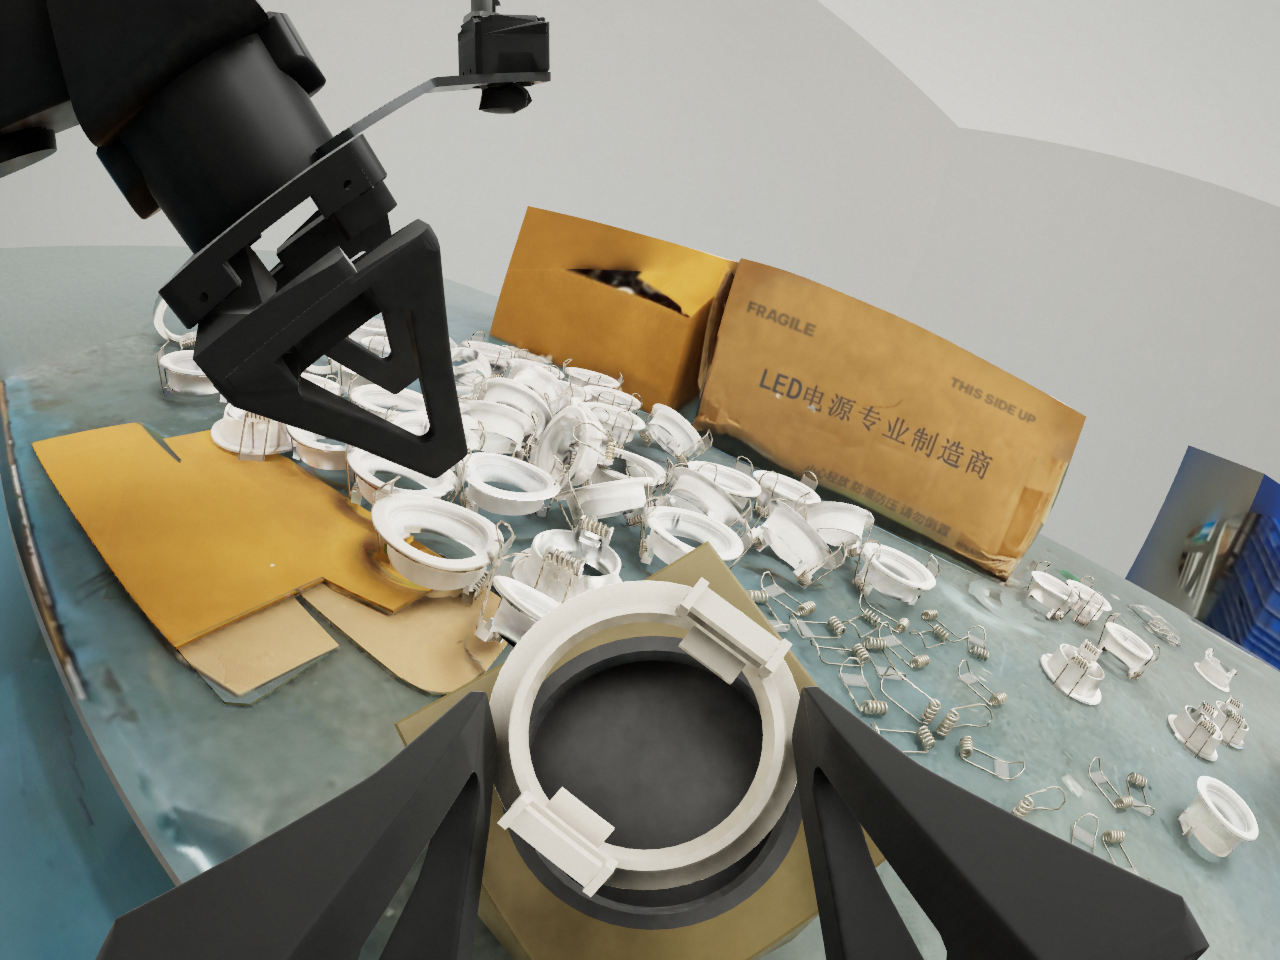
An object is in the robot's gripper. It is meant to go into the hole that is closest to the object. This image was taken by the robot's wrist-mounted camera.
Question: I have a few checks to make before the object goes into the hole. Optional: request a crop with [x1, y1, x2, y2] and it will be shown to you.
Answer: [420, 330, 1050, 960]
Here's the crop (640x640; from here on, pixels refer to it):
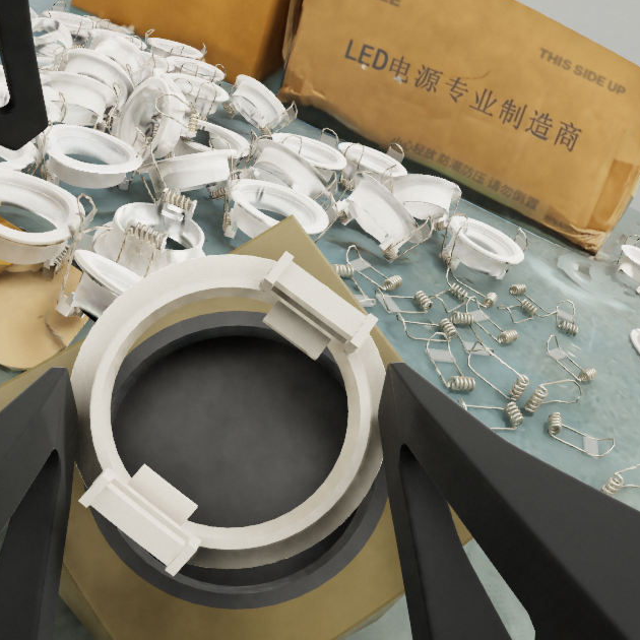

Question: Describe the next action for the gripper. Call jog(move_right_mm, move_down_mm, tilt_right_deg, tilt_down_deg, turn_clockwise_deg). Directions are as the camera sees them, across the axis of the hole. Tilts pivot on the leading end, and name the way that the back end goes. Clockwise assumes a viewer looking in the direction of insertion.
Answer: jog(1.7, 8.5, -1, -7, 0)
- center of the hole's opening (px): (237, 459)
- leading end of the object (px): (229, 412)
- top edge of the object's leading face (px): (228, 255)
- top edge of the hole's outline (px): (236, 325)
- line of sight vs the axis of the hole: 1.6°
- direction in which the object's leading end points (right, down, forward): [-0.01, 0.39, 0.92]

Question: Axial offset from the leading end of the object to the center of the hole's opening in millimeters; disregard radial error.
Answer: Hard to tell from nearly end-on: about 19 to 35 mm. A side view would settle it.
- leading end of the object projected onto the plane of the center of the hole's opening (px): (229, 422)
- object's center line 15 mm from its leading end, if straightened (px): (228, 403)
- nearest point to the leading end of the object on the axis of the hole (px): (238, 455)
